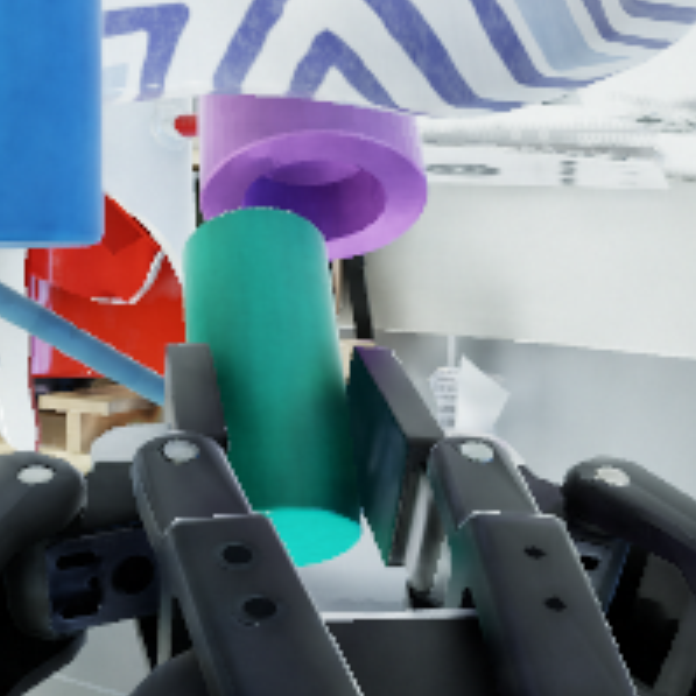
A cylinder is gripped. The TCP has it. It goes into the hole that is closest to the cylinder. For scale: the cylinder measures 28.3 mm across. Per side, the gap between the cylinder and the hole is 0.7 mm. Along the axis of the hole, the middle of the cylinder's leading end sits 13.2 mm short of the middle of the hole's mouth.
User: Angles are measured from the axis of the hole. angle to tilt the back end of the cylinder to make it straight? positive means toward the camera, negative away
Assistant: -5°
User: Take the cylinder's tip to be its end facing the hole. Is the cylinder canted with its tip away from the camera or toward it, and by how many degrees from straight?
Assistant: Tip away from the camera, 5°
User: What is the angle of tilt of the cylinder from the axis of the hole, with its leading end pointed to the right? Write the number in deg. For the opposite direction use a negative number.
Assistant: -3
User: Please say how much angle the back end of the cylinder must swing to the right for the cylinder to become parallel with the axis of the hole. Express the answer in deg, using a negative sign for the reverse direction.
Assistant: -3
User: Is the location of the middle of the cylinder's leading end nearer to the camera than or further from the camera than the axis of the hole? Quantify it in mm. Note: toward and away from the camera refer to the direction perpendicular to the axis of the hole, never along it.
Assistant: 3.7 mm nearer
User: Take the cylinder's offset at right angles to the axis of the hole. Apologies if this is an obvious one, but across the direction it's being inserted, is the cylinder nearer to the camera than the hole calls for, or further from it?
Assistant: nearer
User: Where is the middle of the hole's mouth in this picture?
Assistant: [314, 203]
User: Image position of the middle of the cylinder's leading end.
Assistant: [253, 251]
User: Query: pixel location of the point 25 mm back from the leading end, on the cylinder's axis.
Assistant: [264, 360]
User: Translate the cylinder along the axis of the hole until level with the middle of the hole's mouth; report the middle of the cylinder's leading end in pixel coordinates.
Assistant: [251, 196]
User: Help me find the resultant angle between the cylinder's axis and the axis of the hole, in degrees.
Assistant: 6
